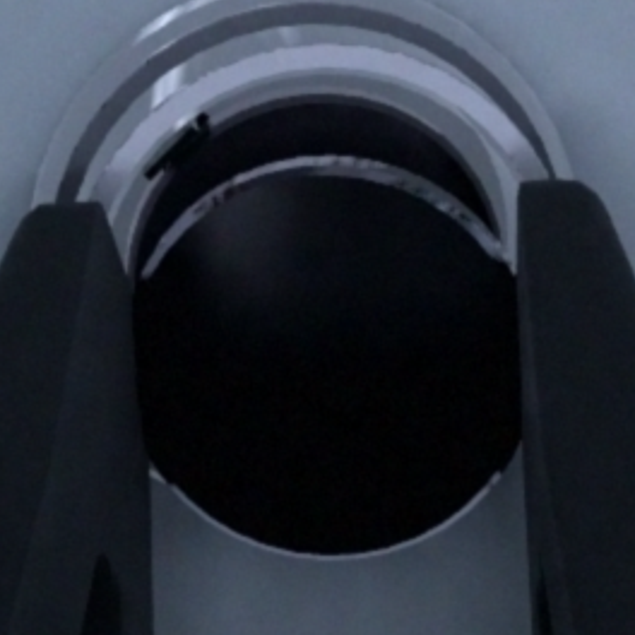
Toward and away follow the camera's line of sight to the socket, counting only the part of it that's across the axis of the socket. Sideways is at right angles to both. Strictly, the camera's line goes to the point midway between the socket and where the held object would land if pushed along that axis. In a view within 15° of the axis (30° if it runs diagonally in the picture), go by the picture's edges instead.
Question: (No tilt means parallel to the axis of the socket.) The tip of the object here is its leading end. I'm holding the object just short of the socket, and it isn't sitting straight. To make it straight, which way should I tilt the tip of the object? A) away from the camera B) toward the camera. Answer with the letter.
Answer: B
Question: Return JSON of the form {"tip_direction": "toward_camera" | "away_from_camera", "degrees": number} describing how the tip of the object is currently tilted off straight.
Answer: {"tip_direction": "away_from_camera", "degrees": 5}
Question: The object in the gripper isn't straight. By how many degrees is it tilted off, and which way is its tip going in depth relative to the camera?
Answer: 5°, tip away from the camera
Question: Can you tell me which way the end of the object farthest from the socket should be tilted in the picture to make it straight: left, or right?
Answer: Right
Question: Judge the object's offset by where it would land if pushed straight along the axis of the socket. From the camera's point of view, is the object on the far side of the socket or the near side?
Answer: The far side
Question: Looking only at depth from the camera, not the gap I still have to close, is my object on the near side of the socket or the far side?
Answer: It's on the far side.
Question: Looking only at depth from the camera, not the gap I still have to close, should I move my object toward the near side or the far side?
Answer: Toward the near side.
